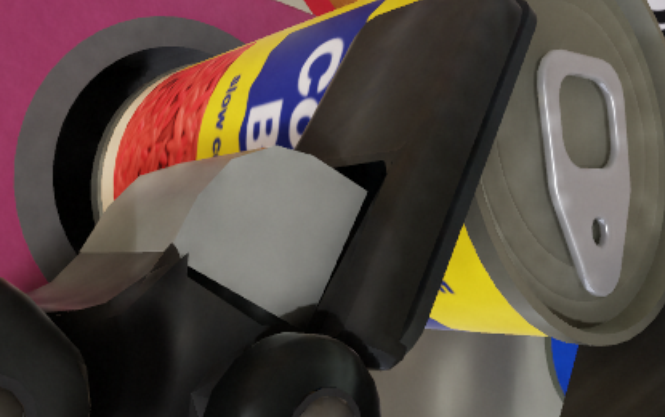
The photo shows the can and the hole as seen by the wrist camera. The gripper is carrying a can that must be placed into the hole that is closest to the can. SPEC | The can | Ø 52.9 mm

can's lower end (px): (221, 187)
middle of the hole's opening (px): (188, 173)
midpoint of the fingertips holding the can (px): (581, 138)
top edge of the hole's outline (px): (174, 46)
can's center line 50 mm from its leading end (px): (379, 162)
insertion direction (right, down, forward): [-0.79, 0.13, 0.60]
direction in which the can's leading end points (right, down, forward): [-0.74, 0.15, 0.66]
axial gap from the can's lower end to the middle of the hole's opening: 4 mm
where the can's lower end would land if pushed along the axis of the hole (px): (211, 188)
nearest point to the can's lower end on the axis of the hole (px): (198, 172)
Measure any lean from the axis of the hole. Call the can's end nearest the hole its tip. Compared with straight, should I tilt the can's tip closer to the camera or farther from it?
Closer to the camera.
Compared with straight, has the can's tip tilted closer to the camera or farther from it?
Farther from the camera.
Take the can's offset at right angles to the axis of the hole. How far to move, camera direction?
5 mm toward the camera.
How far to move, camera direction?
5 mm toward the camera.
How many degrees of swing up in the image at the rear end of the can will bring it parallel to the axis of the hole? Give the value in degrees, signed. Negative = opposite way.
-1
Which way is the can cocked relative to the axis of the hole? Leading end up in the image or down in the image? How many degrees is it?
down, 1 deg
